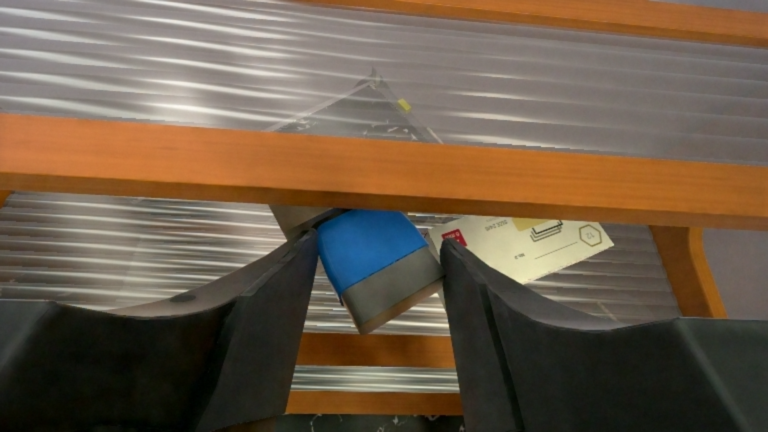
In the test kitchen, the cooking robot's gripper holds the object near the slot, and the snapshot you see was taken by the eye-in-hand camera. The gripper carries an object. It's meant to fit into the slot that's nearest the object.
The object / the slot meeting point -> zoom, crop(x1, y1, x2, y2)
crop(260, 150, 460, 350)
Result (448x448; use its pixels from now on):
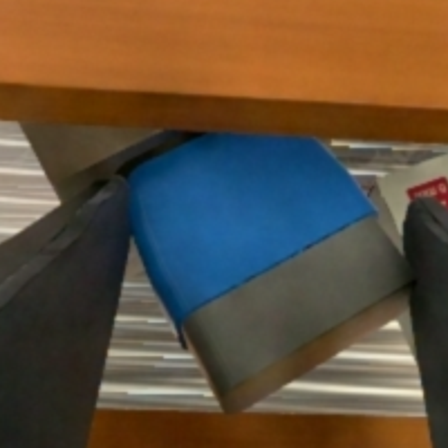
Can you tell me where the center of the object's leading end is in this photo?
(201, 155)
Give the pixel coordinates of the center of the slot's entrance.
(212, 140)
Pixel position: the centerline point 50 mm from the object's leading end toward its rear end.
(320, 343)
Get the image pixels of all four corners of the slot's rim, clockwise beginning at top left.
(112, 168), (304, 72), (294, 117), (123, 206)
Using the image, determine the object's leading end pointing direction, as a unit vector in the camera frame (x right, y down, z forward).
[-0.51, -0.72, 0.48]
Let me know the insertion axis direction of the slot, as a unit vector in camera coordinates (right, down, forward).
[-0.53, -0.79, 0.32]
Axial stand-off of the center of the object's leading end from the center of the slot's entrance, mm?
2 mm
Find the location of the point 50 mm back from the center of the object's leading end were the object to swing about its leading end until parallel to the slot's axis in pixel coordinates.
(323, 349)
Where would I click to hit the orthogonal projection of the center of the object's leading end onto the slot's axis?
(216, 146)
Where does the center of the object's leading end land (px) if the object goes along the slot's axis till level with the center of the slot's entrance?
(197, 149)
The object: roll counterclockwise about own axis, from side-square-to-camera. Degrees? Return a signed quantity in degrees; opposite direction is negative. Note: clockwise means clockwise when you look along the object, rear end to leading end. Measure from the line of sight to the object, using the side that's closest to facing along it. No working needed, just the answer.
-12
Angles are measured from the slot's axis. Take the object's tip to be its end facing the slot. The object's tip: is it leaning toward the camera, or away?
away
